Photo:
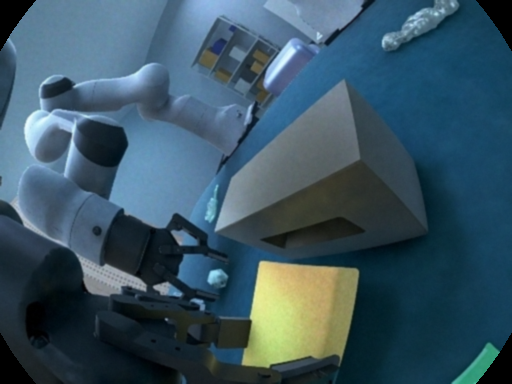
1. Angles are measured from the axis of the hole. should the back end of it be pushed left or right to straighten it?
left

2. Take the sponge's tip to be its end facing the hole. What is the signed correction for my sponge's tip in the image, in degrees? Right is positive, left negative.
1.6°

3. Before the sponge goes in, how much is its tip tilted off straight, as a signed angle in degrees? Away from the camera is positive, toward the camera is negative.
-10.1°

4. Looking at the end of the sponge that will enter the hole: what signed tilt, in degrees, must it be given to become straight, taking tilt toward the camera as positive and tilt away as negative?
-10.1°
